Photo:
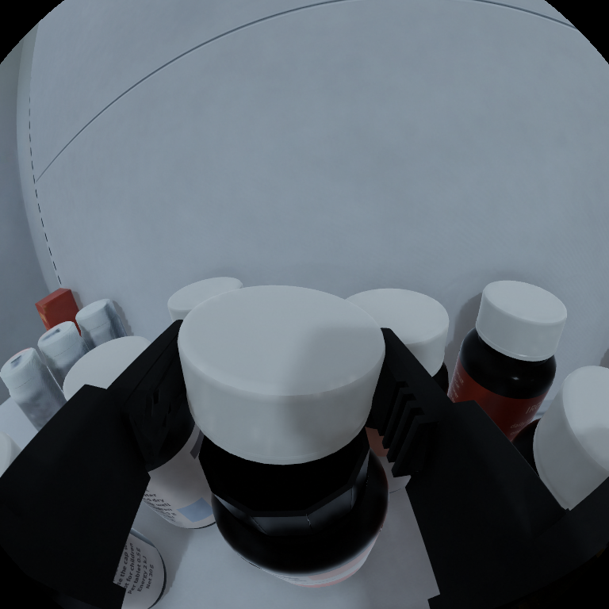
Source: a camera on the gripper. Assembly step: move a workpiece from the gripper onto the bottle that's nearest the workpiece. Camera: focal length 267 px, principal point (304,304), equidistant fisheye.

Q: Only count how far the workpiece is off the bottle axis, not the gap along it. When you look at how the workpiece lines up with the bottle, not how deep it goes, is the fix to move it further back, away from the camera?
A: No
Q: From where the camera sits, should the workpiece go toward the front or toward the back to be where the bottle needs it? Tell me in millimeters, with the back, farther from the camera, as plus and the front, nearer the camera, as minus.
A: -13 mm
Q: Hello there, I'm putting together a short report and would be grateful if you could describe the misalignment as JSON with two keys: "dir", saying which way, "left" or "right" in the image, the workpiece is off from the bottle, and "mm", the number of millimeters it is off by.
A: {"dir": "right", "mm": 3}
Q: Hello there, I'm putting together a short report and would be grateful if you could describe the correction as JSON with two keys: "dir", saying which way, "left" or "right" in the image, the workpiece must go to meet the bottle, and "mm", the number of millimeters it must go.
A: {"dir": "left", "mm": 3}
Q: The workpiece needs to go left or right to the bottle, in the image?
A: Left
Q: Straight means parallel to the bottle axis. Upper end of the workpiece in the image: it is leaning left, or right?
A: right
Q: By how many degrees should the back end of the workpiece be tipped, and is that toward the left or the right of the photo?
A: 11.0°, toward the left.
